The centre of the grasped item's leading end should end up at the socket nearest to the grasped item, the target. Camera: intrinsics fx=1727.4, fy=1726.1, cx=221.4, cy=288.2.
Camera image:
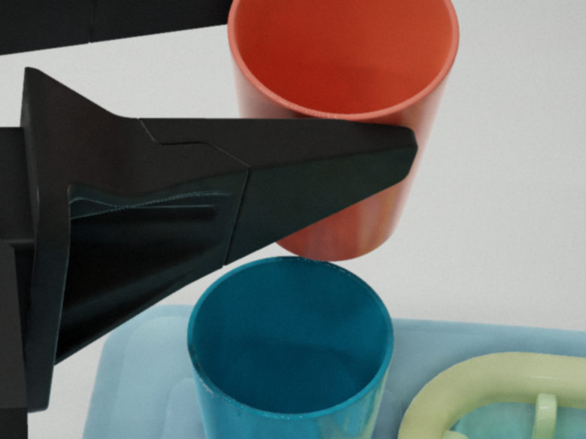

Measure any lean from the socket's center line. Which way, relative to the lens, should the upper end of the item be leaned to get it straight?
Away from the lens

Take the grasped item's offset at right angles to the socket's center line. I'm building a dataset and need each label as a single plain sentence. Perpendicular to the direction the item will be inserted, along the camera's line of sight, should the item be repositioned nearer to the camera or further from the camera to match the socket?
It should be repositioned nearer to the camera.

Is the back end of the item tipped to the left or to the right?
right

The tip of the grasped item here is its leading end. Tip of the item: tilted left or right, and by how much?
Left by 2°

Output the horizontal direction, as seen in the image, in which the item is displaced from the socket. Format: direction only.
right

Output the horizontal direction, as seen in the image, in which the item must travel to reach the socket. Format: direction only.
left
